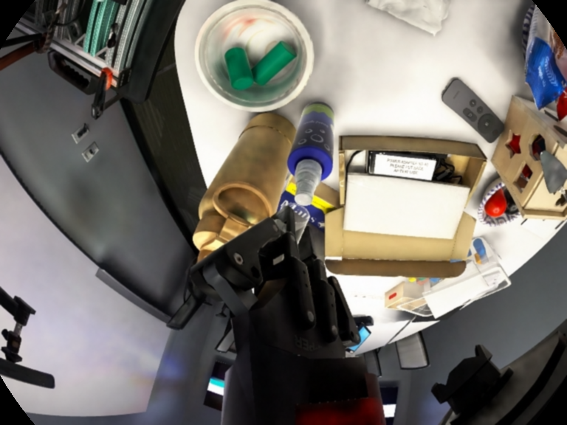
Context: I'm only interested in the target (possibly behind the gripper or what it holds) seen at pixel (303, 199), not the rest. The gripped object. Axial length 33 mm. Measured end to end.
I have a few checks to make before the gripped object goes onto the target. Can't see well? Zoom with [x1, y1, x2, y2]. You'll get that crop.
[250, 170, 350, 270]
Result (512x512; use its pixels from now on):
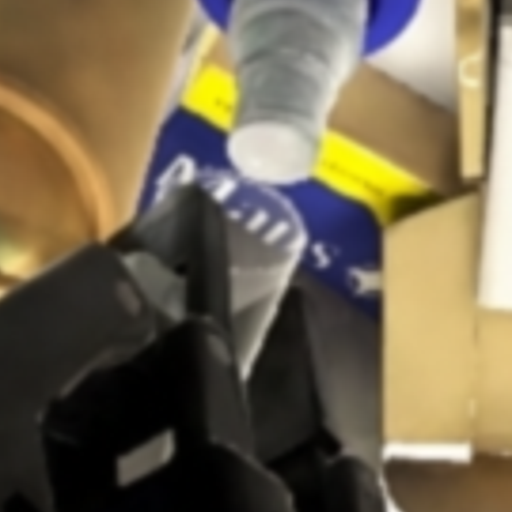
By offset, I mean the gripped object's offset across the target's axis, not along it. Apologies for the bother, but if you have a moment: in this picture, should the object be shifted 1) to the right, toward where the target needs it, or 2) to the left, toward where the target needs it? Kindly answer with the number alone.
1
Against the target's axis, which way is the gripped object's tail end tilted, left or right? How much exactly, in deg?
5° left
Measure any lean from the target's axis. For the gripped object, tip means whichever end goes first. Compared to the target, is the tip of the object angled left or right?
Right.
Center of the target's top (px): (273, 153)
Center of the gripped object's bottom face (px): (229, 222)
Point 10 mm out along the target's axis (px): (265, 193)
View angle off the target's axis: 47°
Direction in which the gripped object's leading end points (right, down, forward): [0.29, -0.73, 0.61]
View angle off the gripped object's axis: 51°
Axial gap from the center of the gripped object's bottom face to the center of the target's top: 0.017 m
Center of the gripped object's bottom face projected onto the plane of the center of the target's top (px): (244, 153)
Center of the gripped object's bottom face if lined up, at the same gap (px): (259, 223)
